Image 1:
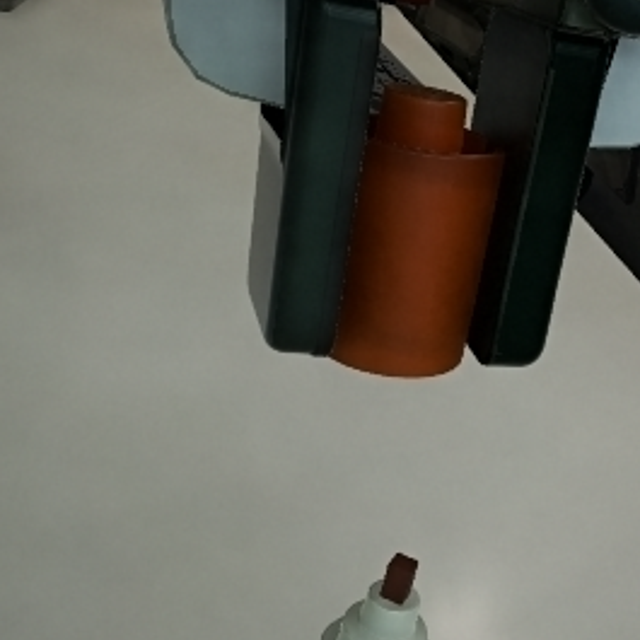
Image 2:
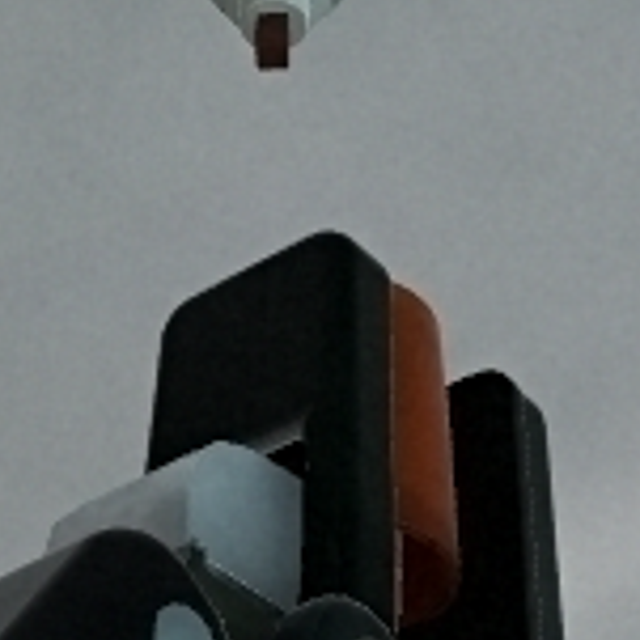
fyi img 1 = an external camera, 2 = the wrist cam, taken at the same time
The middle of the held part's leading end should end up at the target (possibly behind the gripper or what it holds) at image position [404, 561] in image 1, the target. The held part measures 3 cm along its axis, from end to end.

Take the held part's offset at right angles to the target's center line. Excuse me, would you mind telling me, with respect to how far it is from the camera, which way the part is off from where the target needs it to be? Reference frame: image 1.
Too near the camera

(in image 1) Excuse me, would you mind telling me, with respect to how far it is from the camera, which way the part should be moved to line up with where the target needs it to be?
Farther from the camera

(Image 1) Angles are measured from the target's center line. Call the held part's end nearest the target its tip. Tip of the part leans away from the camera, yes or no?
No

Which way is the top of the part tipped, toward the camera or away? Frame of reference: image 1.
away

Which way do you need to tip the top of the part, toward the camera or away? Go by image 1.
toward

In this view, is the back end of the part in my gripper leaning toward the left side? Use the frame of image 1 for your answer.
Yes

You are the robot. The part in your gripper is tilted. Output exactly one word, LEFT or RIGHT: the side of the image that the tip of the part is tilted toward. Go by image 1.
RIGHT

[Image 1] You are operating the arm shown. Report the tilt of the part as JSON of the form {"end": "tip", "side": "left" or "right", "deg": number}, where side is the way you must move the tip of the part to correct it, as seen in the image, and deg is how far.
{"end": "tip", "side": "left", "deg": 5}

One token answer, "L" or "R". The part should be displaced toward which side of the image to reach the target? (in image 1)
R
